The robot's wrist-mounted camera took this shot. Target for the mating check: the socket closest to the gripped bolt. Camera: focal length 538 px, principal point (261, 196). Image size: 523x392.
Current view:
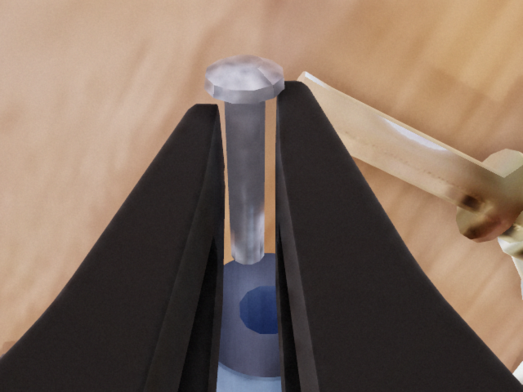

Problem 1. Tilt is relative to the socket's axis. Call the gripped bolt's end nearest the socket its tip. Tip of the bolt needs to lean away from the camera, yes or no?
Yes

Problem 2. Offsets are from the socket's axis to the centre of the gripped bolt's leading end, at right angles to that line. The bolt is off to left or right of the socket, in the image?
Left

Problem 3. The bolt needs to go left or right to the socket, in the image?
Right

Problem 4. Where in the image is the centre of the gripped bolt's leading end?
(247, 252)

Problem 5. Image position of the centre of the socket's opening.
(267, 309)

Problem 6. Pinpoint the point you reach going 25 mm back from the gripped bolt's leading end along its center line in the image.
(244, 85)

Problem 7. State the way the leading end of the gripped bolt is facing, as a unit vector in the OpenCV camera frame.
[0.00, 0.78, 0.62]

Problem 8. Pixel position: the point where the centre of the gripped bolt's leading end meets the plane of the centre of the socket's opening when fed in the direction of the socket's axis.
(249, 308)

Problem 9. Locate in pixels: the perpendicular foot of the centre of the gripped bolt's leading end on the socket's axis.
(268, 253)
